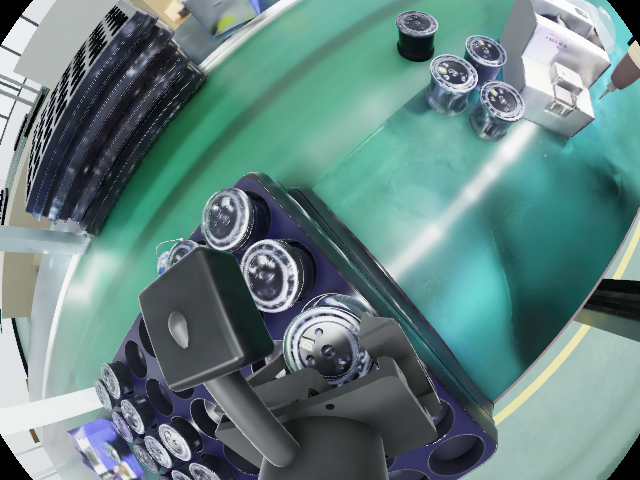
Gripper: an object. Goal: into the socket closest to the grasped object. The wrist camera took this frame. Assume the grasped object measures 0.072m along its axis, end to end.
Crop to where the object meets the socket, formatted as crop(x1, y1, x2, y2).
crop(270, 240, 410, 380)
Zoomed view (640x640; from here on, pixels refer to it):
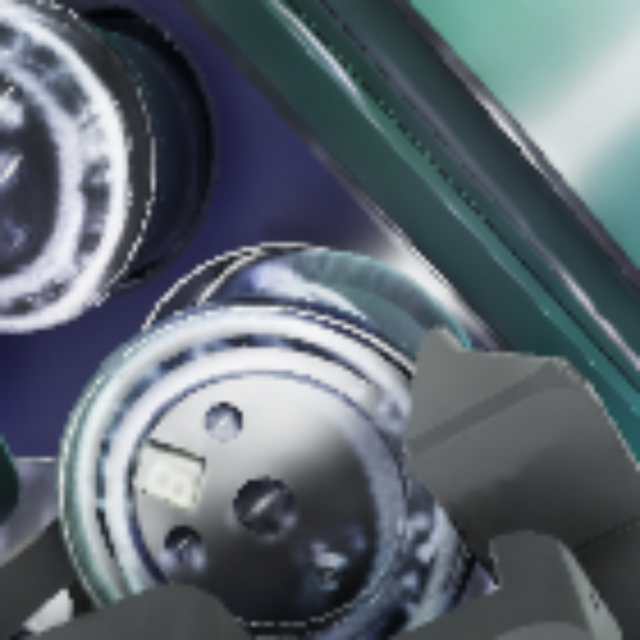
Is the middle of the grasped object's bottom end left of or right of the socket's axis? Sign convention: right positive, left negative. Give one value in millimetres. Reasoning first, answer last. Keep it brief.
Leading end at (324, 405), socket at (284, 403)
Gap along the axis ≈ 7.2 mm
Pushed straight in, it lands at (329, 397)
Its miss has a component of 45.1 px right
Scale that way ≈ 4.31 px/mm
Offset = 45.1 / 4.31 = 10.5 mm
Final answer: 10.5
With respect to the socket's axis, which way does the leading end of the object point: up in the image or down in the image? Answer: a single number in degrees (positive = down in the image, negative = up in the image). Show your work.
Leading end at (324, 405)
50 mm back along its center line: (285, 472)
If it were straight, that would be at (275, 474)
The difference has a component of 2.9 px up in the image
At about 5.11 px/mm, that's 2.9 / 5.11 = 0.6 mm
Its back end leans asin(0.6 / 50) = 1° that way, so its leading end points down in the image
Final answer: 1
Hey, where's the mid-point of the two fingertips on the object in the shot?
(265, 451)
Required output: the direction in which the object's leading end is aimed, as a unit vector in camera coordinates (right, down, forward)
[0.22, 0.09, 0.97]
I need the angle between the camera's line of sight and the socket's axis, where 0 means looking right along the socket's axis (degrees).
19
